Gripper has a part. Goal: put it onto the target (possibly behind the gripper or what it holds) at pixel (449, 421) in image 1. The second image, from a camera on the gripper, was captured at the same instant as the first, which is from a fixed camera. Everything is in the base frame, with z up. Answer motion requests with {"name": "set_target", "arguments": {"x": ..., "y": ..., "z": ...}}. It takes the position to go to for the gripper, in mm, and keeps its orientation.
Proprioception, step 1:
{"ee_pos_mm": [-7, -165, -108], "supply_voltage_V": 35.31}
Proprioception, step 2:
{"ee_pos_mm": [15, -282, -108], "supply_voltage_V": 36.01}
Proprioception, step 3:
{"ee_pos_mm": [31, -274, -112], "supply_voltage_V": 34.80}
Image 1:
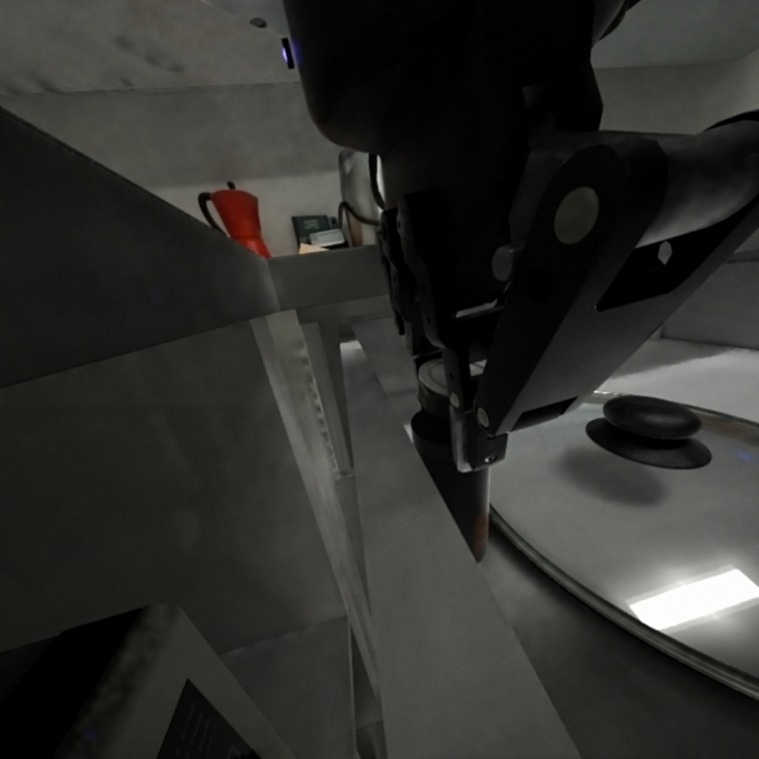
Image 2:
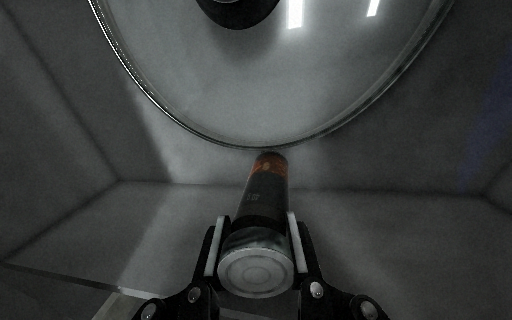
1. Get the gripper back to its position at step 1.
{"name": "set_target", "arguments": {"x": -7, "y": -165, "z": -108}}

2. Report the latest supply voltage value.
34.80 V

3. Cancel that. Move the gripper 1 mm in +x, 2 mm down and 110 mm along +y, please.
{"name": "set_target", "arguments": {"x": 32, "y": -164, "z": -114}}
